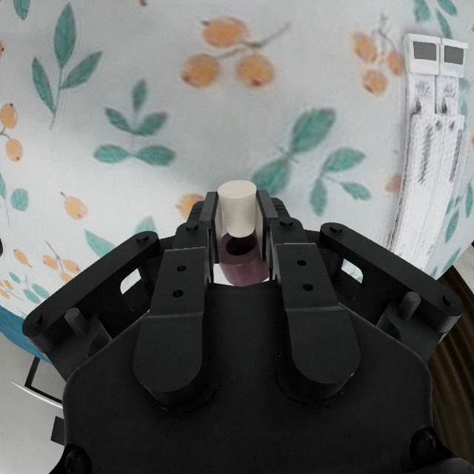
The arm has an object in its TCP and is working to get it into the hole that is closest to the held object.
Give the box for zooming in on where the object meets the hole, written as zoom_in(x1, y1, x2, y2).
zoom_in(180, 180, 300, 300)
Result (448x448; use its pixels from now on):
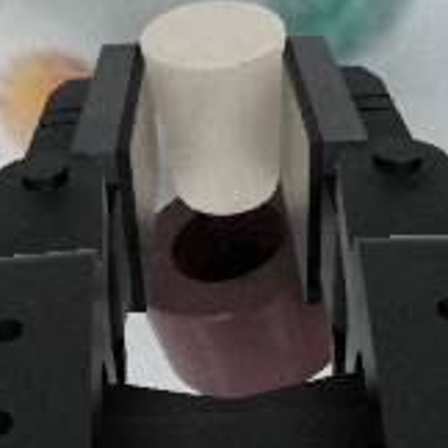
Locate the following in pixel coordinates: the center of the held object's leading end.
x=227, y=183
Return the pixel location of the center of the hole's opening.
x=228, y=239
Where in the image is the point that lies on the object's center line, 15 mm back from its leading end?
x=219, y=102
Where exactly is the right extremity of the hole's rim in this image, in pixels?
x=285, y=218
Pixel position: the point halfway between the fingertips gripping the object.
x=216, y=119
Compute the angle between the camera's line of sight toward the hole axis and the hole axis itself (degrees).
52
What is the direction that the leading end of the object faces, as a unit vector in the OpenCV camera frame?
[0.09, 0.77, 0.64]
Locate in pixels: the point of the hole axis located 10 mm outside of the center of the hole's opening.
x=210, y=191
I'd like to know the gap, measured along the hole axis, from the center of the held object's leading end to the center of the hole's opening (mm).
10.0
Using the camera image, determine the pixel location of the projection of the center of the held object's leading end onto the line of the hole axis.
x=210, y=191
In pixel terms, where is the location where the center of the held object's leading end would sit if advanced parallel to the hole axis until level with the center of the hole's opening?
x=243, y=231
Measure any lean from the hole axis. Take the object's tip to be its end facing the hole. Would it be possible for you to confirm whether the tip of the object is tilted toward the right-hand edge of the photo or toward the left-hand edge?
It is tilted toward the left-hand edge.
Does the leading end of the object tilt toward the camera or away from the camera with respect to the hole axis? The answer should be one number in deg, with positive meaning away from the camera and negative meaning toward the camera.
4
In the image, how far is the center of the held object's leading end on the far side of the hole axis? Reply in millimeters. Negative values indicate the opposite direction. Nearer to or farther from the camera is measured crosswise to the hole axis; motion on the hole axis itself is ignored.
0.6
